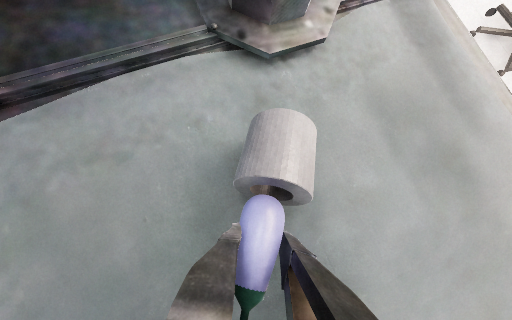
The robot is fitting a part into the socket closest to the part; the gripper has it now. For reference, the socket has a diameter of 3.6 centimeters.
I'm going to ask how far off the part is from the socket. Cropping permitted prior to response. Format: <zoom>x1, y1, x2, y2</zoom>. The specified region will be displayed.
<zoom>160, 90, 390, 320</zoom>
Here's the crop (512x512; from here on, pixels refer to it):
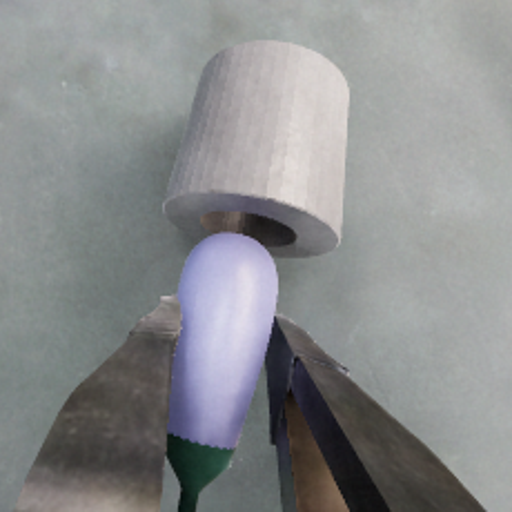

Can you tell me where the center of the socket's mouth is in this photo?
(247, 230)

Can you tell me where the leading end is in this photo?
(237, 236)

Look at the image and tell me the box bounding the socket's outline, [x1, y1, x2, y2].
[200, 210, 297, 246]

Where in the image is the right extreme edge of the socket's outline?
(296, 240)

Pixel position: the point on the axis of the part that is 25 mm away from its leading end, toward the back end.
(224, 306)

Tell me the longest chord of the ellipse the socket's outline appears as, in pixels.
99 px

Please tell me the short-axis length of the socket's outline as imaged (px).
31 px

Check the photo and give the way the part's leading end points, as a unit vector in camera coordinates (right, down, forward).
[0.20, -0.86, 0.47]

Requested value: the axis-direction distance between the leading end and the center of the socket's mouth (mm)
2 mm

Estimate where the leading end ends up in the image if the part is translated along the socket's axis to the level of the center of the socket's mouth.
(238, 230)

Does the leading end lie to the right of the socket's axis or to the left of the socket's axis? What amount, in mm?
left, 3 mm

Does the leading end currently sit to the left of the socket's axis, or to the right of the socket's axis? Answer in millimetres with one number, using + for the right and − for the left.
-3

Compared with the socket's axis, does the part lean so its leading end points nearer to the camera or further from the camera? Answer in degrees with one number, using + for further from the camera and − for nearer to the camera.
+1

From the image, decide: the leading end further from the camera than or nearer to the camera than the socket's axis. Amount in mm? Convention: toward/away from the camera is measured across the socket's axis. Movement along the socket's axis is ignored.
Hard to tell from this view: probably between 0 mm and 11 mm further. I'd look again from closer, or from another side.
